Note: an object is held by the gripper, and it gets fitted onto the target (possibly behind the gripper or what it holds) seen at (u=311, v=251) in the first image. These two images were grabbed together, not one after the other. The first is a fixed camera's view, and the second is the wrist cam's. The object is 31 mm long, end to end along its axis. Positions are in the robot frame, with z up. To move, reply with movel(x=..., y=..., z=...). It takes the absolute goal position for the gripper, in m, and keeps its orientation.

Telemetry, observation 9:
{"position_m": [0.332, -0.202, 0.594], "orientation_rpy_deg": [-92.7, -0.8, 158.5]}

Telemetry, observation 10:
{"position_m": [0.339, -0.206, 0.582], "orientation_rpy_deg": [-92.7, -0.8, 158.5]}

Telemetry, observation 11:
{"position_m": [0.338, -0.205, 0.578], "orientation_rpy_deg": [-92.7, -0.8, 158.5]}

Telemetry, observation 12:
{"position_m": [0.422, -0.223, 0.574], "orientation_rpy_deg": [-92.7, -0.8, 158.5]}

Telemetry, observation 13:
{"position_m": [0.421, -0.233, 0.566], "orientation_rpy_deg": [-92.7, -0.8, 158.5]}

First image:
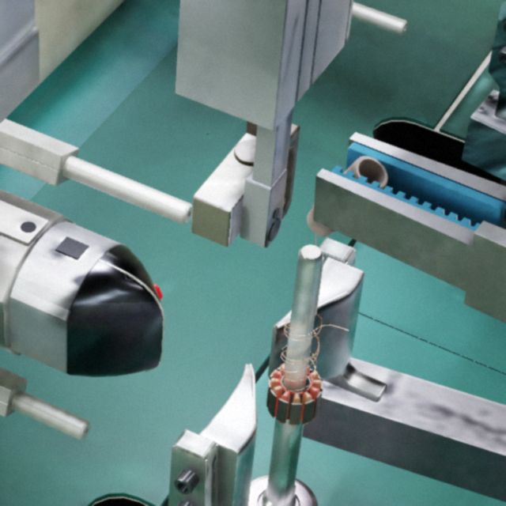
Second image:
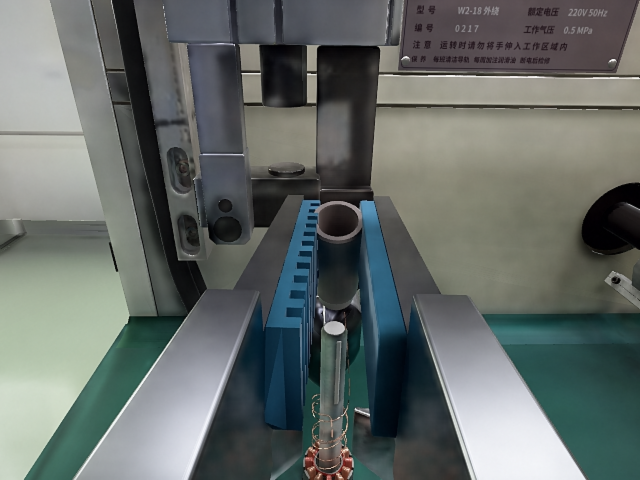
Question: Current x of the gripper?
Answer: 0.421 m
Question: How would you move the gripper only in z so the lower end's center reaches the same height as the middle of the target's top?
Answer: movel(x=0.421, y=-0.233, z=0.553)
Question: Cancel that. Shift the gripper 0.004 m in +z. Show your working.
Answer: Now at [0.421, -0.233, 0.566]
Move by [0.000, 0.000, 0.004]
x: 0.421 + 0.000 = 0.421
y: -0.233 + 0.000 = -0.233
z: 0.566 + 0.004 = 0.570
Answer: movel(x=0.421, y=-0.233, z=0.570)
